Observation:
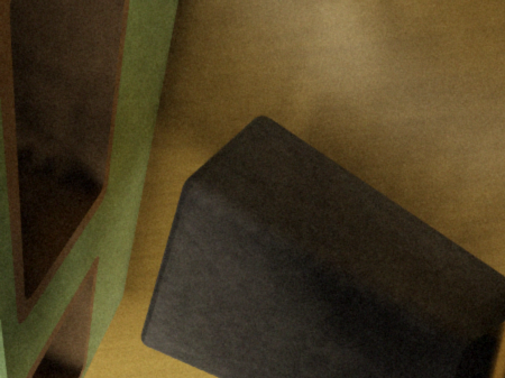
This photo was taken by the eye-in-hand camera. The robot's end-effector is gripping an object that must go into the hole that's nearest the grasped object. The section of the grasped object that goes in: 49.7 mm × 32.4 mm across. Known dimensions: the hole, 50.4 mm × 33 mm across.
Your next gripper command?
Swing the object's tail end 9° up in the image and 9° away from the camera, pivoting on its leading end. Move the object 10 mm up in the image and 20 mm toward the camera. Then push it straight in.
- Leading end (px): (194, 231)
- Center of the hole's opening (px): (74, 127)
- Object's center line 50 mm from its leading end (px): (393, 337)
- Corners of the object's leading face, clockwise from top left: (180, 178), (260, 107), (202, 260), (134, 345)
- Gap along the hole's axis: 18 mm
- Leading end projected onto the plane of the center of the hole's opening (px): (89, 193)
